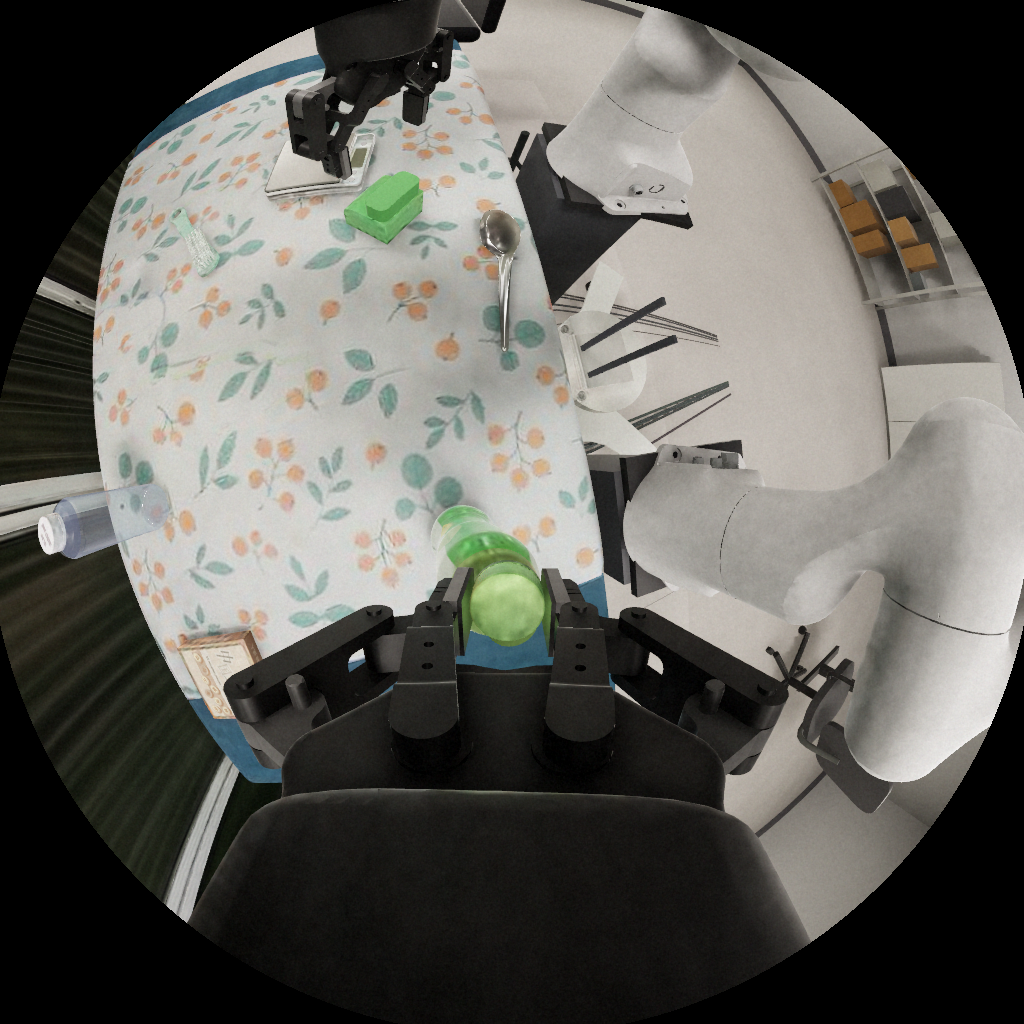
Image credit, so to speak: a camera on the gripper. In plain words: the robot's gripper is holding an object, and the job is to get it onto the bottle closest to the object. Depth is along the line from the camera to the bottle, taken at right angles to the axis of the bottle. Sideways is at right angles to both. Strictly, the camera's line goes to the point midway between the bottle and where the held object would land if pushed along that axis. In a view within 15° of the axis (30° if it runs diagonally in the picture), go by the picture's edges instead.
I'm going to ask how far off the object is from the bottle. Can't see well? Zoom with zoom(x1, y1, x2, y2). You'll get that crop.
zoom(430, 500, 620, 690)
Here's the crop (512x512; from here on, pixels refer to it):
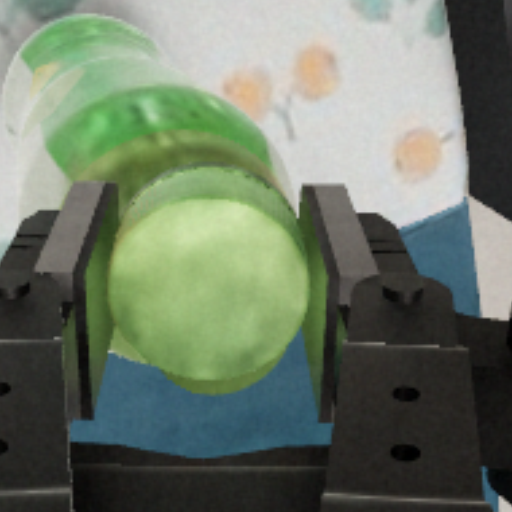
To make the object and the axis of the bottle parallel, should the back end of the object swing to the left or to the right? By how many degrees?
12.6° right
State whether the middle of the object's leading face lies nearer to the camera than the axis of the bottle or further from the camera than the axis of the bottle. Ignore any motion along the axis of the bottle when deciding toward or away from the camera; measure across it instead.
Nearer
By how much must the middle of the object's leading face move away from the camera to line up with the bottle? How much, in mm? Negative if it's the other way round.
16.2
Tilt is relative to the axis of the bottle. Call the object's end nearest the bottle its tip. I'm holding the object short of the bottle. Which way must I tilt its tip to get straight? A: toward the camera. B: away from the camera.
A
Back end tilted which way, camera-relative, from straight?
Toward the camera.
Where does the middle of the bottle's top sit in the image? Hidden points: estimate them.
(222, 331)
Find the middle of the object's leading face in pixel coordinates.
(209, 251)
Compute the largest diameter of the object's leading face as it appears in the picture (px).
189
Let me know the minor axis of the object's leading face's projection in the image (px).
174
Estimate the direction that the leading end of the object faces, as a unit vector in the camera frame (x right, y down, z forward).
[0.01, -0.15, 0.99]
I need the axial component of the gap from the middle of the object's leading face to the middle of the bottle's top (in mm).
4.3
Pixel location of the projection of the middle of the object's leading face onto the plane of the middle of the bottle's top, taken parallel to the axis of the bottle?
(203, 242)
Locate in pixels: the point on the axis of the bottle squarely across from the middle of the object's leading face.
(228, 341)
